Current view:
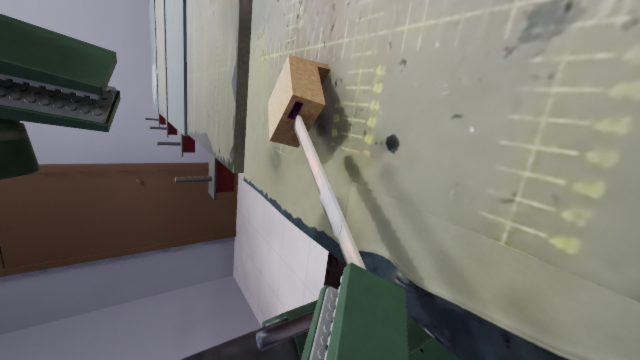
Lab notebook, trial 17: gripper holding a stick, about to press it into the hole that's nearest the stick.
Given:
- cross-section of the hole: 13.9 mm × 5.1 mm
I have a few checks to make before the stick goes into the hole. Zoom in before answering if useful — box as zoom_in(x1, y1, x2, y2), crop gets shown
zoom_in(240, 90, 340, 190)
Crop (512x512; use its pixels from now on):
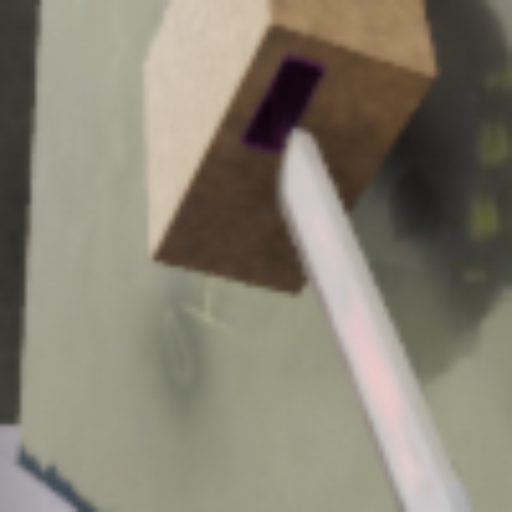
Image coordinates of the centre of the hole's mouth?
[283, 105]
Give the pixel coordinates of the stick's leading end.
[289, 154]
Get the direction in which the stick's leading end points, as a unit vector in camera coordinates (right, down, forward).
[-0.31, -0.77, 0.56]
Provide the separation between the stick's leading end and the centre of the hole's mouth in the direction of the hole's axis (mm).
9.2 mm
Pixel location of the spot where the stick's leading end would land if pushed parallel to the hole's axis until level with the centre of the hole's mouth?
[283, 104]
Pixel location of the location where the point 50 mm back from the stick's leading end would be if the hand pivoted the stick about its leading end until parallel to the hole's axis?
[327, 499]
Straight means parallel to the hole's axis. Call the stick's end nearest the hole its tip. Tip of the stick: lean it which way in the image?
Right
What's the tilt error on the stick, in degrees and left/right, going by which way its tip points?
11° left
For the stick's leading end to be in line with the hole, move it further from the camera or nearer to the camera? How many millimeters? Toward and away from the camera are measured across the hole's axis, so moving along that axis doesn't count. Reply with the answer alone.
further, 0.3 mm
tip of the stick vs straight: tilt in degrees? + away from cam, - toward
+2°
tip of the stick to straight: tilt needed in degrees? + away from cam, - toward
-2°
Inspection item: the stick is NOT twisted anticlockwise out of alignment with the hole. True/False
False
